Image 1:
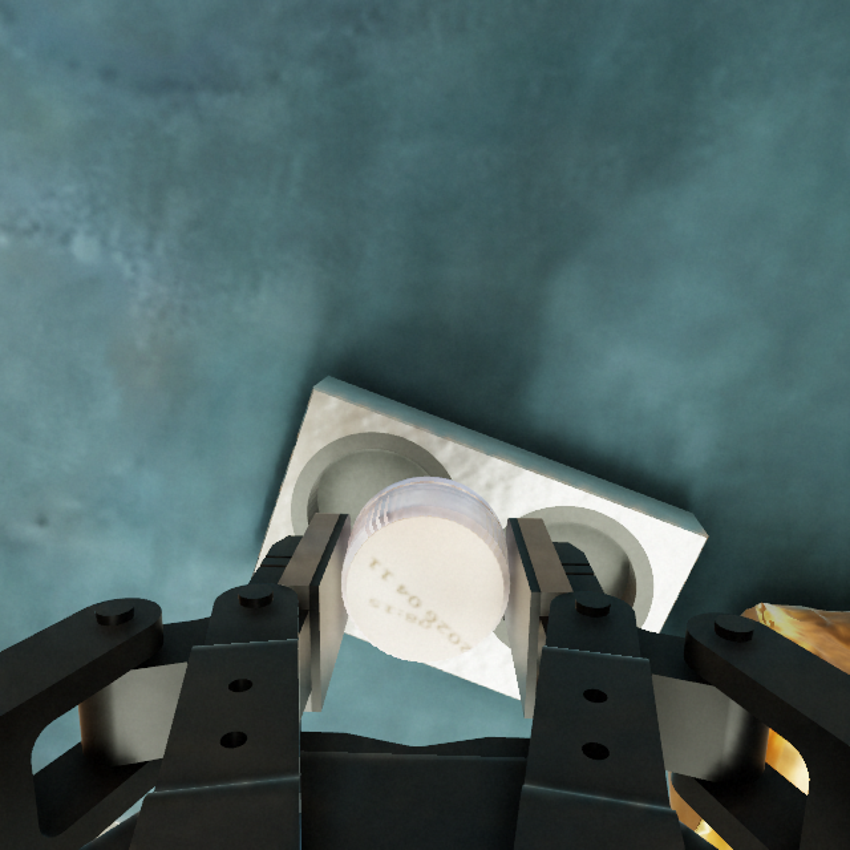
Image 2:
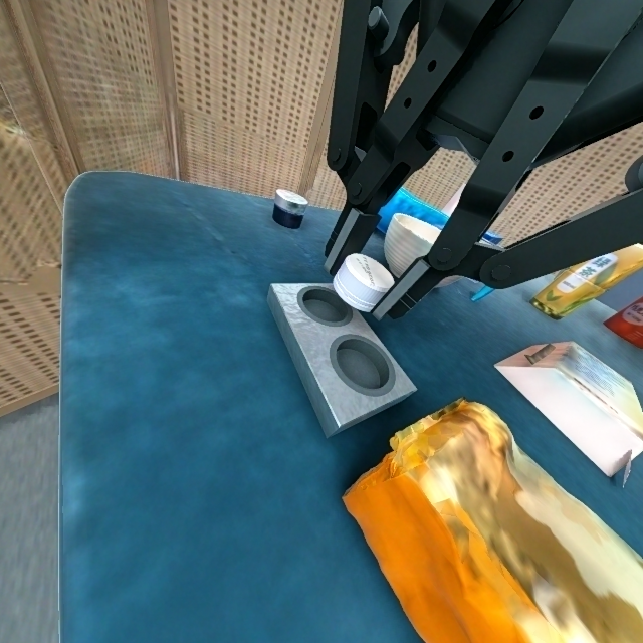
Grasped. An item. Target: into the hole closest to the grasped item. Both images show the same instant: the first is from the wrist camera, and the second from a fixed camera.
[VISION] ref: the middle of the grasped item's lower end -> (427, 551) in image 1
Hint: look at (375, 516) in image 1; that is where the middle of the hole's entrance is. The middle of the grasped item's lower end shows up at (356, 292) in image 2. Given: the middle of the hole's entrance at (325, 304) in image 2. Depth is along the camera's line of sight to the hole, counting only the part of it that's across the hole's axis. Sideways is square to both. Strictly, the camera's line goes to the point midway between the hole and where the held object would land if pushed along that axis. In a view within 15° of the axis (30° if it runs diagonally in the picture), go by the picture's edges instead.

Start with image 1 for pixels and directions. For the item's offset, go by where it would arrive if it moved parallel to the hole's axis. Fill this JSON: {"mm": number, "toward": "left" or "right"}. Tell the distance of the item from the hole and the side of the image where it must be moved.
{"mm": 14, "toward": "left"}
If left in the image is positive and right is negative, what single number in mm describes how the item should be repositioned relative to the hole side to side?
+14 mm
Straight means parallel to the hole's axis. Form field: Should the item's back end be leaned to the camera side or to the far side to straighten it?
The back end should be leaned 2° to the far side.
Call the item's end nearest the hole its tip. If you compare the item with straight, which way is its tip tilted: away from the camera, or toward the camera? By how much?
Away from the camera, 2 degrees
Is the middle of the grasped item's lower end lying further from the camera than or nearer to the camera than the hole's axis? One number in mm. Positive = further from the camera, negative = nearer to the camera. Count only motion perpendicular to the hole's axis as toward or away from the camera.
-6
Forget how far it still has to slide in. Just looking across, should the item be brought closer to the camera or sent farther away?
farther away
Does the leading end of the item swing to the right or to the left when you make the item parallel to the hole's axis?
right
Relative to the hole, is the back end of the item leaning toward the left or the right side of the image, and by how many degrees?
Toward the right side, 4 degrees
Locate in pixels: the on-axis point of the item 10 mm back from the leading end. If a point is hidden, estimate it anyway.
(426, 571)
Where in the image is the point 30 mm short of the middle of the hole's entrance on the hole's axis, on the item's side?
(349, 569)
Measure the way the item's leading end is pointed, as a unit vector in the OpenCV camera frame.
[0.02, -0.22, 0.98]
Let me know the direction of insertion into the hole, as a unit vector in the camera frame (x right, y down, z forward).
[0.11, -0.23, 0.97]
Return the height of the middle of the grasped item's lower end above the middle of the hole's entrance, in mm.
22
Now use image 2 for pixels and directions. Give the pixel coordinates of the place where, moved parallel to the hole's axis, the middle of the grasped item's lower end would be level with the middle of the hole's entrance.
(342, 317)
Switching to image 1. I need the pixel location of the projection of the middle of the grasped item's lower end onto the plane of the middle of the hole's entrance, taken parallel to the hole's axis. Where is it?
(437, 514)
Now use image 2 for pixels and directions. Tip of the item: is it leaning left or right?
Left.
